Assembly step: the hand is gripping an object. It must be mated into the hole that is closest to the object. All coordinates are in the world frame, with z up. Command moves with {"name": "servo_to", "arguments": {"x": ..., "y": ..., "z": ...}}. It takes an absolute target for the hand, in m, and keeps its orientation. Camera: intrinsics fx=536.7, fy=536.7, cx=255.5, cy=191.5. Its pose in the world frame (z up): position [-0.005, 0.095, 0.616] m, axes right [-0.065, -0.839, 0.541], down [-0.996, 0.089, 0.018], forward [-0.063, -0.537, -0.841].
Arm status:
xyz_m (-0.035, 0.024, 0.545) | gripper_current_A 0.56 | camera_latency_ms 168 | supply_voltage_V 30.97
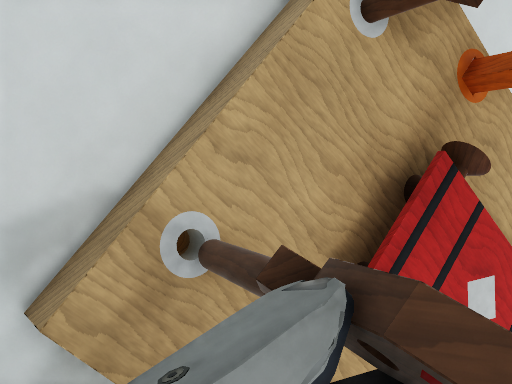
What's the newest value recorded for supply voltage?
30.97 V
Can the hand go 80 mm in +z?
{"name": "servo_to", "arguments": {"x": -0.035, "y": 0.024, "z": 0.625}}
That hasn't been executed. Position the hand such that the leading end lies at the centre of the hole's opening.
{"name": "servo_to", "arguments": {"x": -0.031, "y": 0.030, "z": 0.542}}
